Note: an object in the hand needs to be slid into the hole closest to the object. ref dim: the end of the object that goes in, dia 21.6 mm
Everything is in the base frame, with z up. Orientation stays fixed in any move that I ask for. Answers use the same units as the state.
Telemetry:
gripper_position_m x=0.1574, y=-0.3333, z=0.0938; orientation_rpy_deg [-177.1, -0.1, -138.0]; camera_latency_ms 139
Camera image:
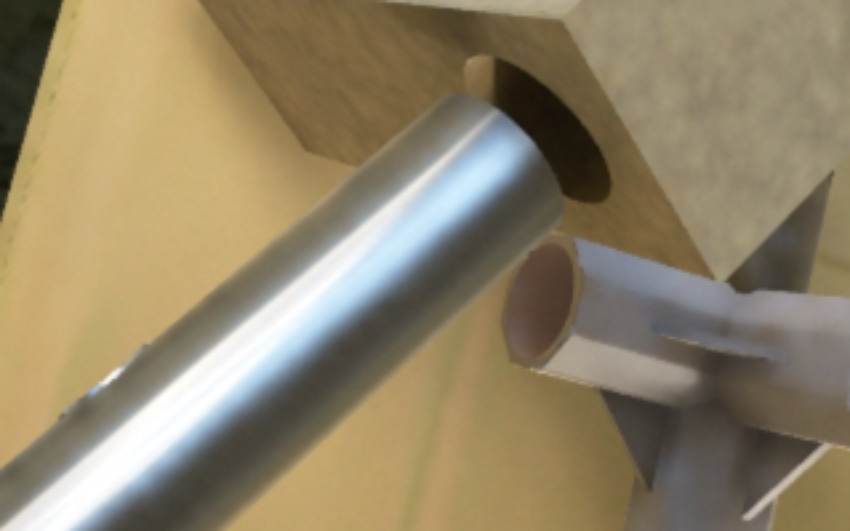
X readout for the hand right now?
0.1574
